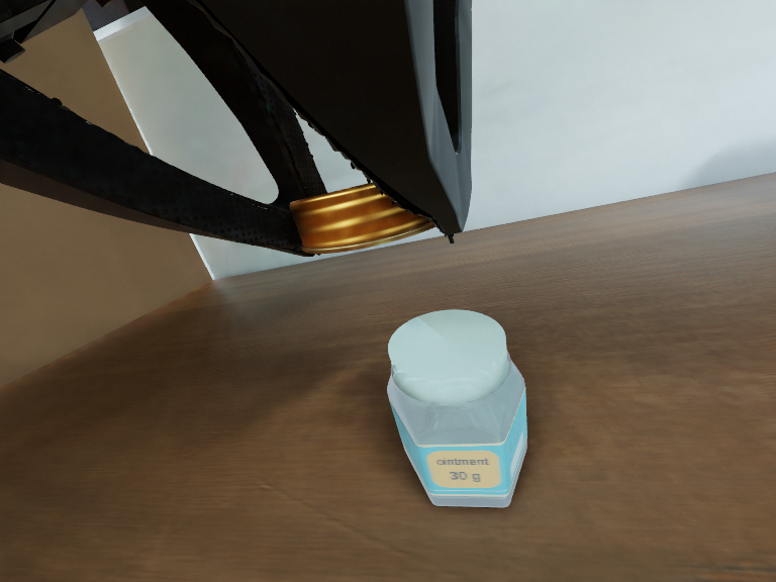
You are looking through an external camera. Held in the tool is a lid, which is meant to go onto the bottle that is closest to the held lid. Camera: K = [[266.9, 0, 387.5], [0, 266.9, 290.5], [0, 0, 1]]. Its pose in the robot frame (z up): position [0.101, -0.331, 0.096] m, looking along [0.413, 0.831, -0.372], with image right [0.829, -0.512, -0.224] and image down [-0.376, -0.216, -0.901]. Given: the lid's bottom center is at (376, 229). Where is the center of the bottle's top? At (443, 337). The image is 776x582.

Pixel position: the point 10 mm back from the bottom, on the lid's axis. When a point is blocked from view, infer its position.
(367, 190)
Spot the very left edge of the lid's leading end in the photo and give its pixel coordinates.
(305, 245)
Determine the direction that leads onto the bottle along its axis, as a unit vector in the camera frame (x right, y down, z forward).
[0.22, 0.90, 0.37]
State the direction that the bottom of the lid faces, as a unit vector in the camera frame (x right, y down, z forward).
[0.21, 0.90, 0.39]
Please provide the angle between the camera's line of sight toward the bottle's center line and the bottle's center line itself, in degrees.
56 degrees
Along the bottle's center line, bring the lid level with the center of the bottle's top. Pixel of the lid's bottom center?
(403, 338)
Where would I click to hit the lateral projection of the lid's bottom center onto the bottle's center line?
(423, 221)
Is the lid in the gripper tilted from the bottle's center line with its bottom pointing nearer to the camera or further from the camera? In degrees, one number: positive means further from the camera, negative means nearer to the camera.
1
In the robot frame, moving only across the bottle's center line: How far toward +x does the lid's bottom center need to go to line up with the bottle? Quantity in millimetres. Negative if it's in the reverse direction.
8.3
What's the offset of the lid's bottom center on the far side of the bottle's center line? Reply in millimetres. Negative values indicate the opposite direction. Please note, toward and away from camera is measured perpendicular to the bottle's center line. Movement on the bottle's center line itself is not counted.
3.9
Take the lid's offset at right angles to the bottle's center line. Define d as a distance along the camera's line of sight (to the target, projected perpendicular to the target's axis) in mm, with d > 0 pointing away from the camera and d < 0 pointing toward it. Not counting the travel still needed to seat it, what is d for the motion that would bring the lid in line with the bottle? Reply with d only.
-3.9
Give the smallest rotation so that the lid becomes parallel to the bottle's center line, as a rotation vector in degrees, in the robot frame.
[-1, 0, 0]
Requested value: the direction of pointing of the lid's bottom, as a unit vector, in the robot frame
[0.00, 0.02, -1.00]
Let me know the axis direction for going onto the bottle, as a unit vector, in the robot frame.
[0.00, 0.00, -1.00]
